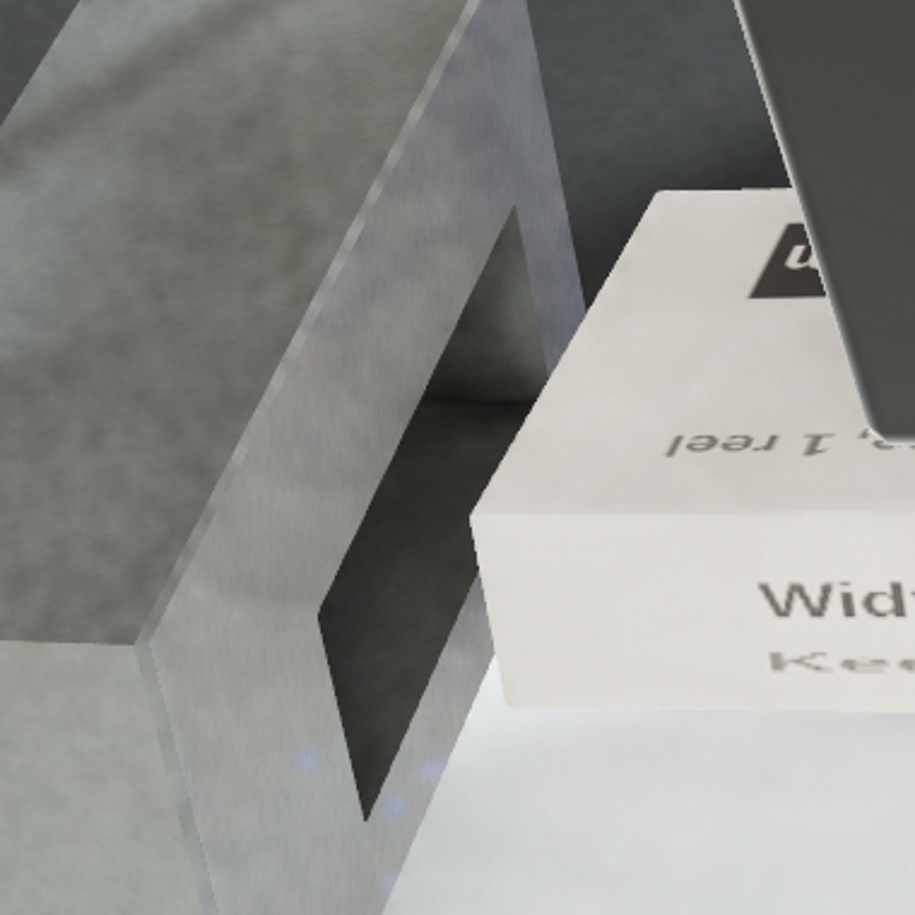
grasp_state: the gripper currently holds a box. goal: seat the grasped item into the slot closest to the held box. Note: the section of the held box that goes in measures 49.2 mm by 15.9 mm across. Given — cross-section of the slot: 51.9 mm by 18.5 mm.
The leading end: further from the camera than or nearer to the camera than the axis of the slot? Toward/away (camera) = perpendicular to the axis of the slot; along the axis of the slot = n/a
further
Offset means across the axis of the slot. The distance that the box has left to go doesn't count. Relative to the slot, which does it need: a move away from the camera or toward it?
toward
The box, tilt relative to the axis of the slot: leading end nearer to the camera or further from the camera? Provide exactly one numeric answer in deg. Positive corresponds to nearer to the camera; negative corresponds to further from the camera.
-1
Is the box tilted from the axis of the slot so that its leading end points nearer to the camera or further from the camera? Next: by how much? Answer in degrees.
1° further
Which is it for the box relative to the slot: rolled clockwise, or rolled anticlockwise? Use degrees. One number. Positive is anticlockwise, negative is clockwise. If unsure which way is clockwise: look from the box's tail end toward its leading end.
-6
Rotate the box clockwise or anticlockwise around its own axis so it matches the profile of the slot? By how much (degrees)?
6° anticlockwise
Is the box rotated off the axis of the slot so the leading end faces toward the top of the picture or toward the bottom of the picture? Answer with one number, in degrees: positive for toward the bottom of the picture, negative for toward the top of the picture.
1
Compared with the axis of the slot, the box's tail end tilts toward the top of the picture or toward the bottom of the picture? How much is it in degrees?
1° up
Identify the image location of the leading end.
(581, 438)
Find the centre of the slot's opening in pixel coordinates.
(442, 501)
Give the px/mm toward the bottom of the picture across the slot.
13.7
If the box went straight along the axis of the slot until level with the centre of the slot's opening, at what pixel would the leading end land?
(459, 436)
